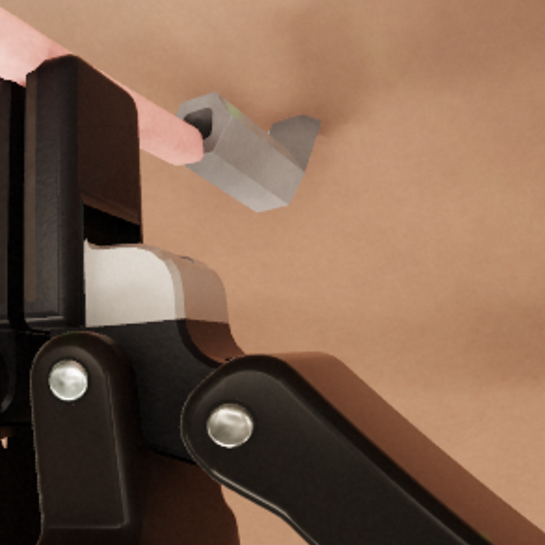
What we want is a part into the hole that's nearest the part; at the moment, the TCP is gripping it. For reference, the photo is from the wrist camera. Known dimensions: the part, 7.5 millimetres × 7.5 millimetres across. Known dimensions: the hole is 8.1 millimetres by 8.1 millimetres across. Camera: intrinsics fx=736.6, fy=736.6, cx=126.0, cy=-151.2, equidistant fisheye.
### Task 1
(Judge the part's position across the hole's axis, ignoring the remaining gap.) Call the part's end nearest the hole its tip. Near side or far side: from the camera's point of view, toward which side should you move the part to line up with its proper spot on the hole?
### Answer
Far side
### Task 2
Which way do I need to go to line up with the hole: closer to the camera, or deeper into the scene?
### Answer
Deeper into the scene.
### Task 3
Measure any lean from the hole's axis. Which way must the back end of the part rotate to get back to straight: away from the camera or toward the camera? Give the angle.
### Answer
Away from the camera, 19°
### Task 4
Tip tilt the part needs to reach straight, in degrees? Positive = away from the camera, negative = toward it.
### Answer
-19°
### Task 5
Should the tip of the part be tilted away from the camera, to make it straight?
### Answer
No
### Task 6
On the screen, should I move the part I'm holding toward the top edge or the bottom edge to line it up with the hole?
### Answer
top
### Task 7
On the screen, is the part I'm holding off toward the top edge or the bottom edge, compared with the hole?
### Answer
bottom
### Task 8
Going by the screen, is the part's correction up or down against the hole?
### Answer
The correction is up on the screen.
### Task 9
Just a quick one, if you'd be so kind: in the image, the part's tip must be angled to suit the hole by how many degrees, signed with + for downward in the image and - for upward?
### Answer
+3°
